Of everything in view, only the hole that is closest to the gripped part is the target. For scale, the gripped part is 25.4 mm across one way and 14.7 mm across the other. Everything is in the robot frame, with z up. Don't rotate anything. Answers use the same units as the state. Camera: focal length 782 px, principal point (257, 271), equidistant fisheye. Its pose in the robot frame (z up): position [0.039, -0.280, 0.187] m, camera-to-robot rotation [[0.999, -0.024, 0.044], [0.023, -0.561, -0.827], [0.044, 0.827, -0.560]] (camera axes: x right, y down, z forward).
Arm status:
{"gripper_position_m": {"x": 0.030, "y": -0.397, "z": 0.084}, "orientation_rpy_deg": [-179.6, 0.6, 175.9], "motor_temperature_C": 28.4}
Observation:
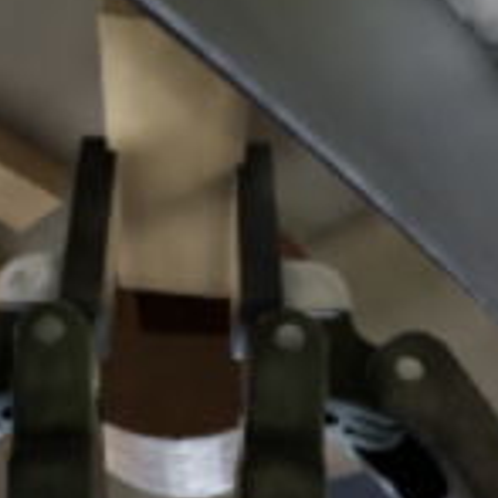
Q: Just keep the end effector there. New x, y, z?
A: {"x": 0.030, "y": -0.397, "z": 0.084}

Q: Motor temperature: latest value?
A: 28.4 C
